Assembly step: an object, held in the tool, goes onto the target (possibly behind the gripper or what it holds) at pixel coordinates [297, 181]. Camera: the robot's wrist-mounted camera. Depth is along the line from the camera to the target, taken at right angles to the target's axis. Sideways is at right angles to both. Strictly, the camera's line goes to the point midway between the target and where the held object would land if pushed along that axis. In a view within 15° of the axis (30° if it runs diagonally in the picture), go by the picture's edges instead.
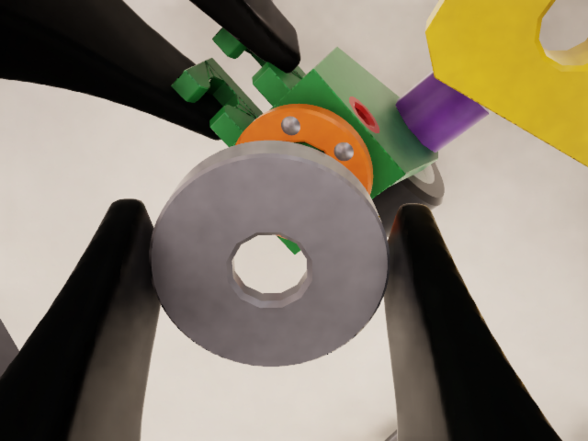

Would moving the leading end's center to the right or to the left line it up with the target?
Left
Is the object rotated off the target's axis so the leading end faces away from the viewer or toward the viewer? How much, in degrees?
Away, 11°
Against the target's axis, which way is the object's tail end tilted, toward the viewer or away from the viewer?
Toward
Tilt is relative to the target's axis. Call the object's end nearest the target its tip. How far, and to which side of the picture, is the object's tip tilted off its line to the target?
10° to the left
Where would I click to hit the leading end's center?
(271, 247)
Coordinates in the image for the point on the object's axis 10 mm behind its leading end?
(269, 270)
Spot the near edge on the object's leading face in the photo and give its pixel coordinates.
(323, 152)
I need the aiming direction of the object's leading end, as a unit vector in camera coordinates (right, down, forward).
[0.00, -0.39, 0.92]
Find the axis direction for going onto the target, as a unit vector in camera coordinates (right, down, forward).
[0.24, -0.45, 0.86]
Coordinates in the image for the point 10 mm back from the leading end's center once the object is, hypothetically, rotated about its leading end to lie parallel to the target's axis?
(257, 272)
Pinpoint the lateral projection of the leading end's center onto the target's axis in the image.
(258, 244)
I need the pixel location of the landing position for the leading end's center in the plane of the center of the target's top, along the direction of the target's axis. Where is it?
(307, 183)
